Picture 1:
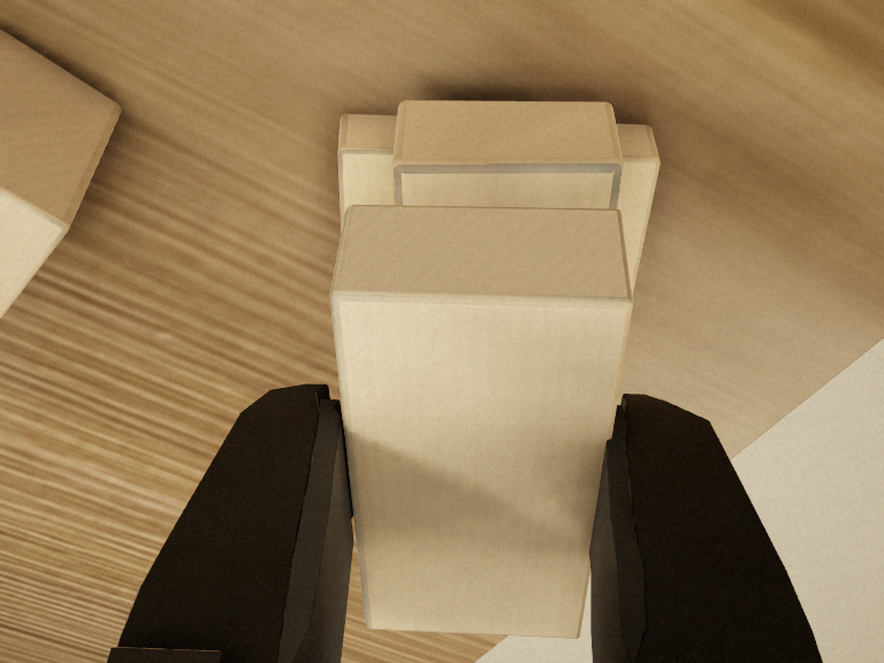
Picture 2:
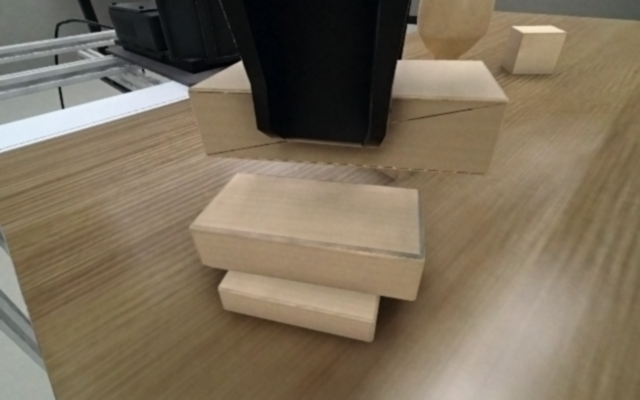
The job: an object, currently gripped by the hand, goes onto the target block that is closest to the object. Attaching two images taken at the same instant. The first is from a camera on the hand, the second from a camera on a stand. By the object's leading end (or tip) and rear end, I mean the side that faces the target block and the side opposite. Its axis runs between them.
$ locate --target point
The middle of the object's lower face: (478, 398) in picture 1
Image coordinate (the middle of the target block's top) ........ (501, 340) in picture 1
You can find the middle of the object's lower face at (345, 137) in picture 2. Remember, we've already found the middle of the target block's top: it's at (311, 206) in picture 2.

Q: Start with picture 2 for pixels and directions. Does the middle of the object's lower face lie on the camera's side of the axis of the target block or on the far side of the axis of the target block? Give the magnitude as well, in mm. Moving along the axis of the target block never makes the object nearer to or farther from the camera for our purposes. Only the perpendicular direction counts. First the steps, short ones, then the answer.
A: Picture 2: leading end at (345, 137), target block at (311, 206)
Picture 1: leading end at (478, 398), target block at (501, 340)
Let g be the gap along the axis, d the offset away from picture 2's camera, and s the offset to the right in picture 2
s ≈ 9.4 mm
In picture 2 it looks 16.2 mm out along the axis: 0.79 g + 0.61 d - 0.04 s = 16.2
In picture 1 it looks -3.1 mm across the axis (right is positive): -0.99 d - 0.17 s = -3.1
Solving: g = 19.8 mm, d = 1.5 mm
Answer: far side, 1.5 mm

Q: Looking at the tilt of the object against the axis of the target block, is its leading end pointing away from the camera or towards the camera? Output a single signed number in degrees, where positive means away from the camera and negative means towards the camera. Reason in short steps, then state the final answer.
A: If it were straight, the object would be seen about 64° from end-on
It's seen about 65° from end-on
Its rear end leans 65 - 64 = 1° away from the camera, so its leading end points towards the camera
Answer: -1

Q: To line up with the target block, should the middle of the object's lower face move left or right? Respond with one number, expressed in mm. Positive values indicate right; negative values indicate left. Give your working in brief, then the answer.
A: Leading end at (345, 137), target block at (311, 206)
Gap along the axis ≈ 19.8 mm
Pushed straight on, it lands at (344, 201)
Its miss has a component of 33.5 px right
Scale that way ≈ 3.57 px/mm
Offset = 33.5 / 3.57 = 9.4 mm
Answer: -9.4
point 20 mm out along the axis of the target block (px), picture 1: (504, 446)
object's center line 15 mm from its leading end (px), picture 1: (476, 494)
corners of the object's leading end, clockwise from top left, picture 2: (204, 157), (253, 111), (469, 120), (488, 178)
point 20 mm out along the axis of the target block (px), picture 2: (306, 140)
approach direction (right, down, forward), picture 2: [0.04, 0.80, 0.59]
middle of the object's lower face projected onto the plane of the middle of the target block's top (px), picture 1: (477, 294)

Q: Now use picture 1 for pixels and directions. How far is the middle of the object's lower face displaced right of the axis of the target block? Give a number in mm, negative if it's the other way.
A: -3.3

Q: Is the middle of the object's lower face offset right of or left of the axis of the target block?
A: left
